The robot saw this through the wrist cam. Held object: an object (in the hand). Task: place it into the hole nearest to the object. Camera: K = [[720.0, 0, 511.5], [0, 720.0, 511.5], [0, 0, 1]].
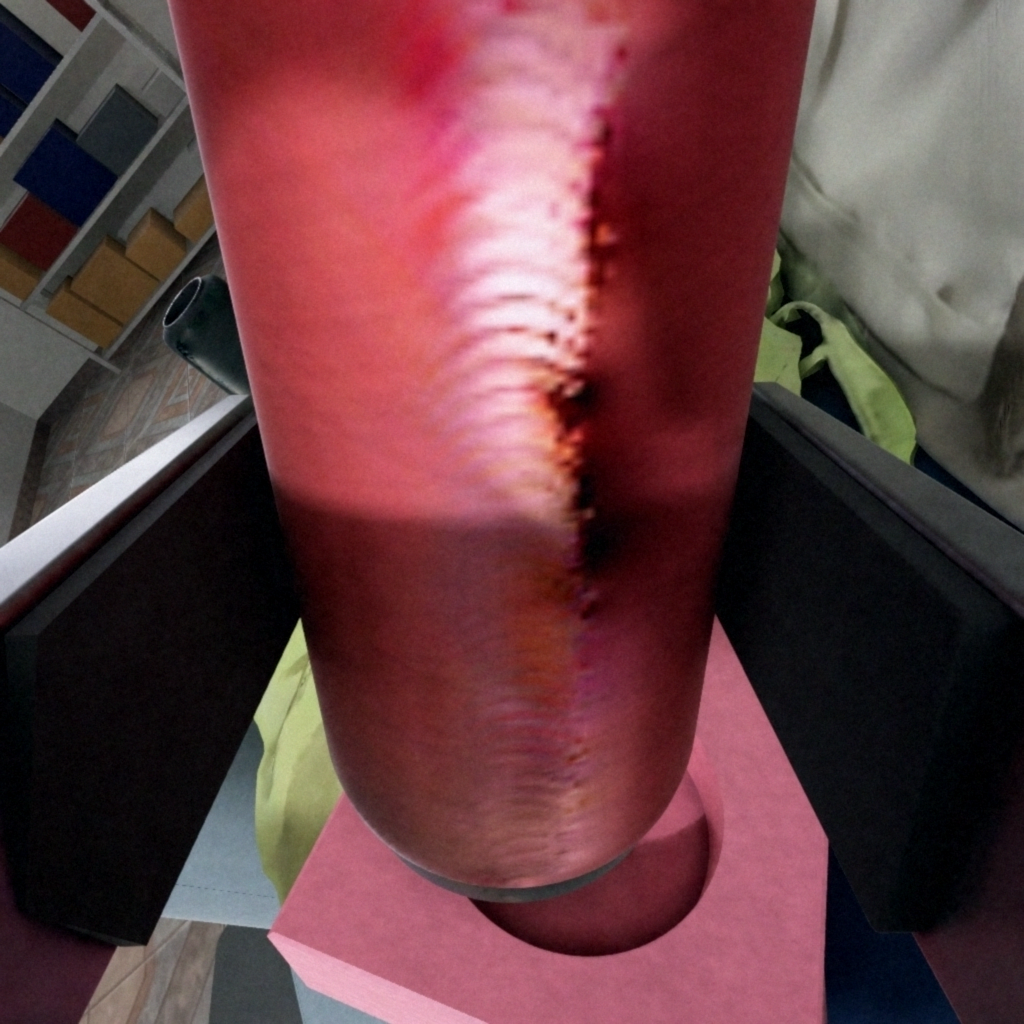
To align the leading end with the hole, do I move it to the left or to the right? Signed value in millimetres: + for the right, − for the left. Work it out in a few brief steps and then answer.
Leading end at (511, 745), hole at (577, 791)
Gap along the axis ≈ 25.8 mm
Pushed straight in, it lands at (510, 807)
Its miss has a component of 65.3 px to the left
Scale that way ≈ 5.07 px/mm
Offset = 65.3 / 5.07 = 12.9 mm
=> 12.9

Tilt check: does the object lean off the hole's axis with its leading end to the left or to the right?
right

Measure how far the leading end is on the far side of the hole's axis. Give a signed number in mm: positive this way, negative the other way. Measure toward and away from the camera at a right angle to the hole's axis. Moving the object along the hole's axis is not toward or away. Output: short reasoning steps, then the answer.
Leading end at (511, 745), hole at (577, 791)
Gap along the axis ≈ 25.8 mm
Pushed straight in, it lands at (510, 807)
Its miss has a component of 25.0 px nearer to the camera
Scale that way ≈ 4.98 px/mm
Offset = 25.0 / 4.98 = 5.0 mm
=> -5.0

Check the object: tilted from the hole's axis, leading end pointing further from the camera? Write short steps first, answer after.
If it were straight, the object would be seen about 27° from end-on
It's seen about 32° from end-on
Its rear end leans 32 - 27 = 5° further from the camera, so its leading end points nearer to the camera
=> no
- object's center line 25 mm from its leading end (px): (509, 651)
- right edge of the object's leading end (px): (663, 762)
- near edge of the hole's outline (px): (565, 955)
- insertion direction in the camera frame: [-0.01, 0.70, 0.71]
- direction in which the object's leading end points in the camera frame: [0.01, 0.77, 0.64]
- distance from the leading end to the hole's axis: 13.8 mm
